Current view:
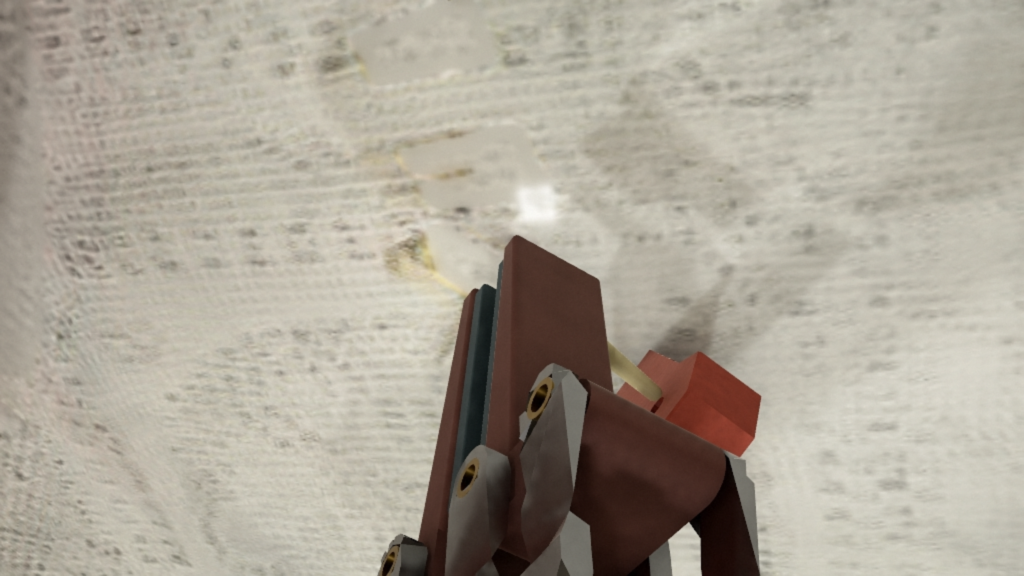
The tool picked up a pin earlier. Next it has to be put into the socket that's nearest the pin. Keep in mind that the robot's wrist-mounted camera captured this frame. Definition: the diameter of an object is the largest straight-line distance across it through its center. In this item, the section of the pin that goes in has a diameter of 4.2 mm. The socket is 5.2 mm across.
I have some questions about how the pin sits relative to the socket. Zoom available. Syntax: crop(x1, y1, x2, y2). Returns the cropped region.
crop(580, 330, 690, 440)
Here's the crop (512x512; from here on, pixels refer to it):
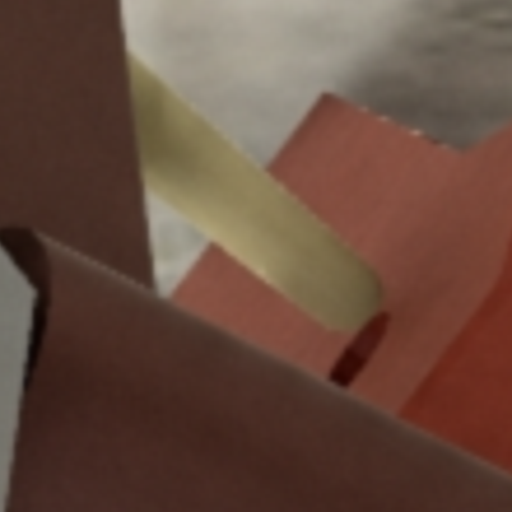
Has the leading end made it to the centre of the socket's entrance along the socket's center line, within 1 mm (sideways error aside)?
Yes
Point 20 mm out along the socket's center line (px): (0, 98)
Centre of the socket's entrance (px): (354, 357)
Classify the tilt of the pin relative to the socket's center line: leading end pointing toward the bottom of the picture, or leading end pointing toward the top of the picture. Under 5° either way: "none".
none
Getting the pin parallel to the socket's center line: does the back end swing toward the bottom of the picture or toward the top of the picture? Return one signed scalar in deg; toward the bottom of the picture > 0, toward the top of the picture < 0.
3.3
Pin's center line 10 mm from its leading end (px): (201, 174)
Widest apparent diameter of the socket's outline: 113 px
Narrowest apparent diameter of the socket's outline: 26 px
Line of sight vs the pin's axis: 71.7°
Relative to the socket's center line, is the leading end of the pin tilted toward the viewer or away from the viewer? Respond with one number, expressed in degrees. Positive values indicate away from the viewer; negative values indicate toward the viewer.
5.7
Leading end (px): (366, 311)
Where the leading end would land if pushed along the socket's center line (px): (380, 321)
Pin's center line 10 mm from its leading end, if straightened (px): (189, 182)
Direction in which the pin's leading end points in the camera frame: [0.76, 0.63, 0.13]
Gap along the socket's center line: 0.8 mm
